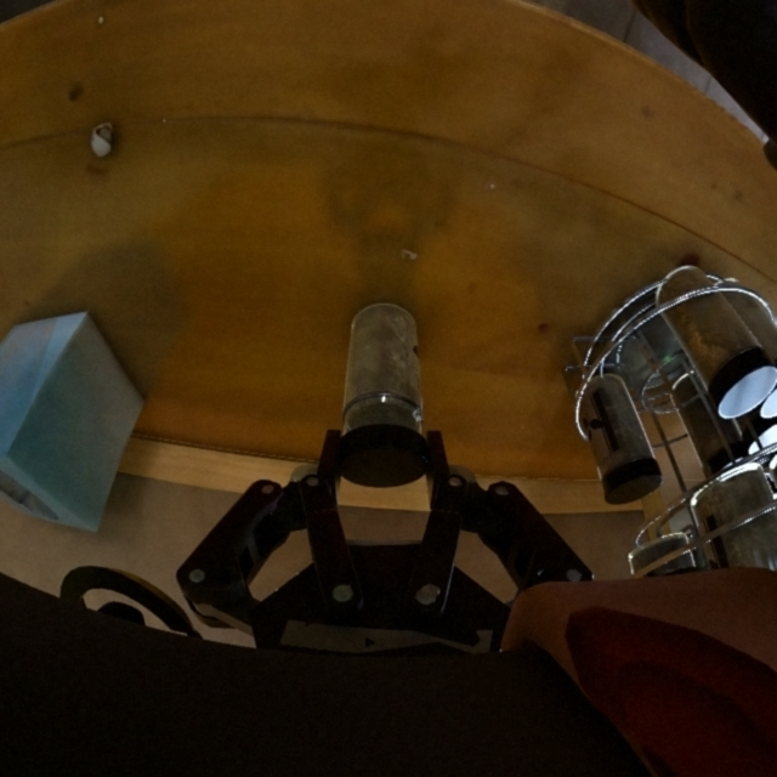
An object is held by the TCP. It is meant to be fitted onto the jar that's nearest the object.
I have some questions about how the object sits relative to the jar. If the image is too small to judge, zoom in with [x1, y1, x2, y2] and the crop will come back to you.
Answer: [300, 360, 460, 520]
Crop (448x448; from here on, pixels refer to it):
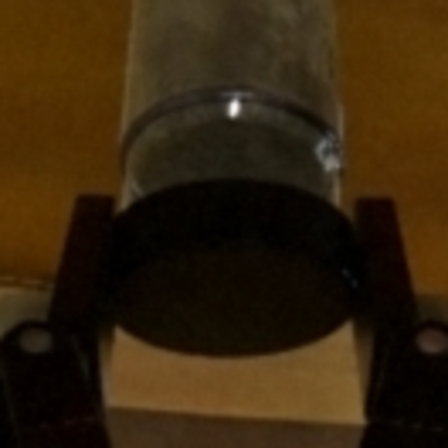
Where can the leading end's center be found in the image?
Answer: [230, 245]
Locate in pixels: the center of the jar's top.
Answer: [230, 217]
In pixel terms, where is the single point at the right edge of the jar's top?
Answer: [340, 218]
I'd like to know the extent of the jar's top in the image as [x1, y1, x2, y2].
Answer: [121, 150, 339, 274]
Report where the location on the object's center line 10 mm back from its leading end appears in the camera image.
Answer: [231, 295]
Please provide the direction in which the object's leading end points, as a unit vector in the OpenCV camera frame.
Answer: [-0.02, -0.79, 0.61]
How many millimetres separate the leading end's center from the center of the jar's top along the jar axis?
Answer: 7.7 mm
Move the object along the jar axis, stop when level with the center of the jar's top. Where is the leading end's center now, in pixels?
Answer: [231, 209]
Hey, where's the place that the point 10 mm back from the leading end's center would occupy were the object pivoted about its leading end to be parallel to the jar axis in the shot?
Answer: [229, 294]
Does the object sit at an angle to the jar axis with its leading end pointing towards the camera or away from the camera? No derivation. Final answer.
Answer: towards
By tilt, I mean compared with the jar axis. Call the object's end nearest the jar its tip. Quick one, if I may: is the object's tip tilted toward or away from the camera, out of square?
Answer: Toward
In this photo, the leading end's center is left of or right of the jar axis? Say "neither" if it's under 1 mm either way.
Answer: neither
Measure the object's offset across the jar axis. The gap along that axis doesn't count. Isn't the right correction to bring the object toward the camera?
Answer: No
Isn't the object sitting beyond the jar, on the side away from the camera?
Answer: No
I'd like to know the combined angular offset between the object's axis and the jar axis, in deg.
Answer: 3.8 degrees
